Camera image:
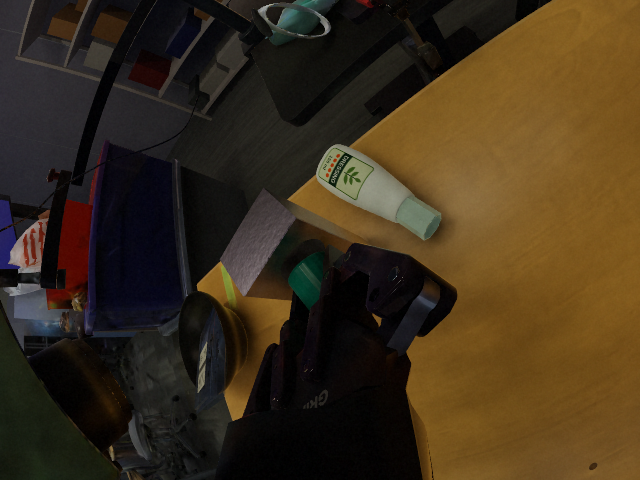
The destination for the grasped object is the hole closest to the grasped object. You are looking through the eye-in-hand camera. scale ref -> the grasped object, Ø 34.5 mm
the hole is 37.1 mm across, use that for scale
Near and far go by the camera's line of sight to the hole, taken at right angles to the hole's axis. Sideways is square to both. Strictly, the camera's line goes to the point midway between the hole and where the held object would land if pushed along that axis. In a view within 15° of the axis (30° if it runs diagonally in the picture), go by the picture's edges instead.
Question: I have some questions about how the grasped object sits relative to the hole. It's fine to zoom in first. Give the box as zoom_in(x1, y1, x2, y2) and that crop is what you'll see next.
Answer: zoom_in(230, 230, 330, 330)
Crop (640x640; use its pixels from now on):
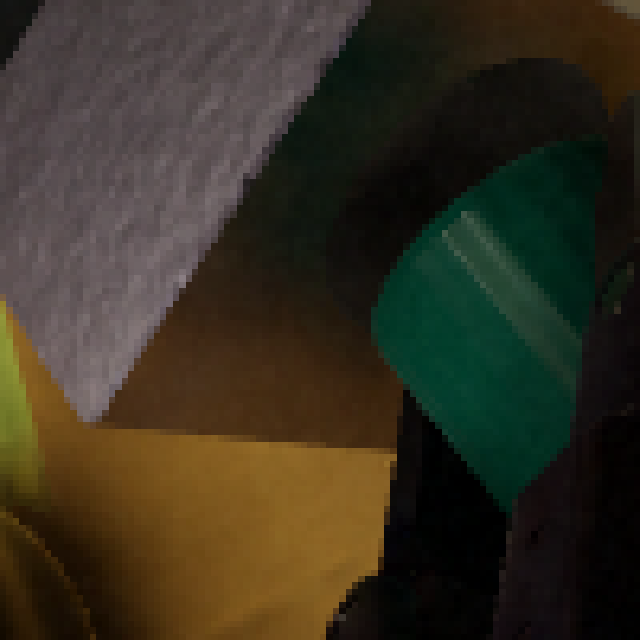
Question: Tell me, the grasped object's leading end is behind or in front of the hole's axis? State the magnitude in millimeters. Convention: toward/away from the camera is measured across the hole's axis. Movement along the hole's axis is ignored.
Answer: 1.9 mm behind
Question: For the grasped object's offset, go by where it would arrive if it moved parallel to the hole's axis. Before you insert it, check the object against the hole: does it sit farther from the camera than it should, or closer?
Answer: Farther
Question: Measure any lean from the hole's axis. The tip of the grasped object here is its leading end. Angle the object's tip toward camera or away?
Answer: away
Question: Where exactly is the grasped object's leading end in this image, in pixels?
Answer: [500, 243]
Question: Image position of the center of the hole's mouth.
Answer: [471, 200]
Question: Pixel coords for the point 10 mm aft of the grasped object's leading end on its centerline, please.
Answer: [554, 311]
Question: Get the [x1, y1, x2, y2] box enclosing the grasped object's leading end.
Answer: [365, 127, 628, 349]
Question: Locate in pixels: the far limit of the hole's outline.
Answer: [534, 265]
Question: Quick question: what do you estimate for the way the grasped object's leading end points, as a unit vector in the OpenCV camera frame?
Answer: [-0.59, -0.68, 0.44]
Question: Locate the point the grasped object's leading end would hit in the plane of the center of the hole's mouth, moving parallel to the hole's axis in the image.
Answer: [472, 214]
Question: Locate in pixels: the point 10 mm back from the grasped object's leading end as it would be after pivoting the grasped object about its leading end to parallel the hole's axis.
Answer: [555, 301]
